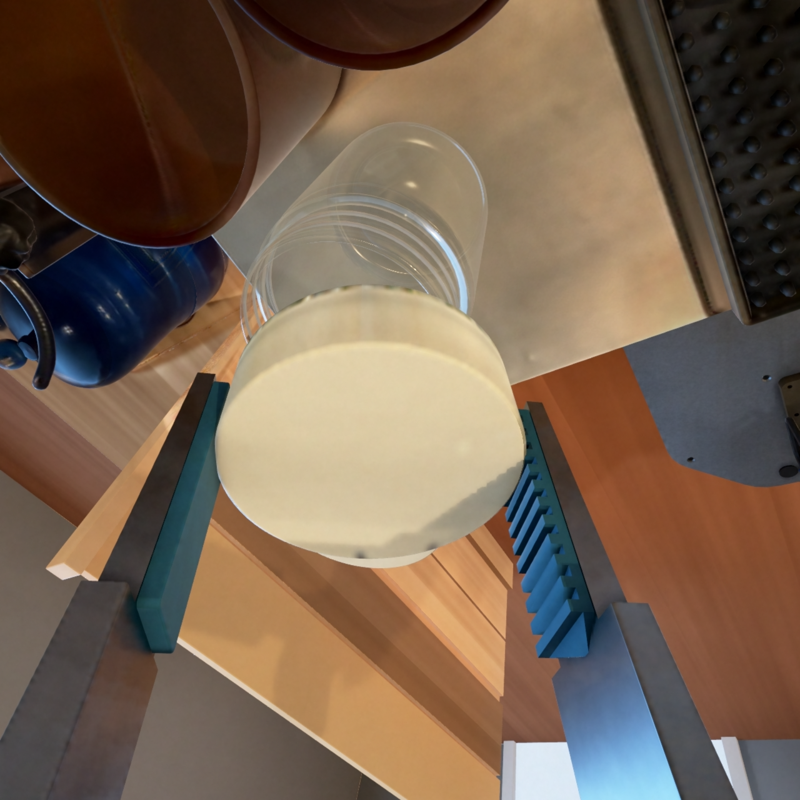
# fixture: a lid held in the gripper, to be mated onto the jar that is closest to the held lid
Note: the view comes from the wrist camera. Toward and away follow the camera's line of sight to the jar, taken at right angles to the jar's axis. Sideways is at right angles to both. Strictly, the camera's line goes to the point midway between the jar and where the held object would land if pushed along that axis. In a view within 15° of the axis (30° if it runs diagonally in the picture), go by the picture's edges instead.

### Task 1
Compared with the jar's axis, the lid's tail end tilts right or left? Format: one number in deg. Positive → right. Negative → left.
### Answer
12
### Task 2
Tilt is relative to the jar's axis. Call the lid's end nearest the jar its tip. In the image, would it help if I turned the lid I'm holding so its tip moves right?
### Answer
Yes
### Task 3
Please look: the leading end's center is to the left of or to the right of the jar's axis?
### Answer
Right
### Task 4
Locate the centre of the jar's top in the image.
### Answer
(344, 339)
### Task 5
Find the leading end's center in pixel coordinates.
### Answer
(372, 404)
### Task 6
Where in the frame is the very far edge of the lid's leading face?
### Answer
(335, 489)
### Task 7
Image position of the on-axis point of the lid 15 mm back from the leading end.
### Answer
(372, 452)
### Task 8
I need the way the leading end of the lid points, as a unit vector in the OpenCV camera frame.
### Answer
[-0.04, -0.64, 0.76]
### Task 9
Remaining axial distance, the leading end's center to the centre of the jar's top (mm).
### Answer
20 mm
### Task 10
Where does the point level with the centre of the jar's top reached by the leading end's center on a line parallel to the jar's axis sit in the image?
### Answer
(389, 355)
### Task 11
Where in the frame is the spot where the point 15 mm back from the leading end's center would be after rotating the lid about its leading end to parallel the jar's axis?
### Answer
(356, 451)
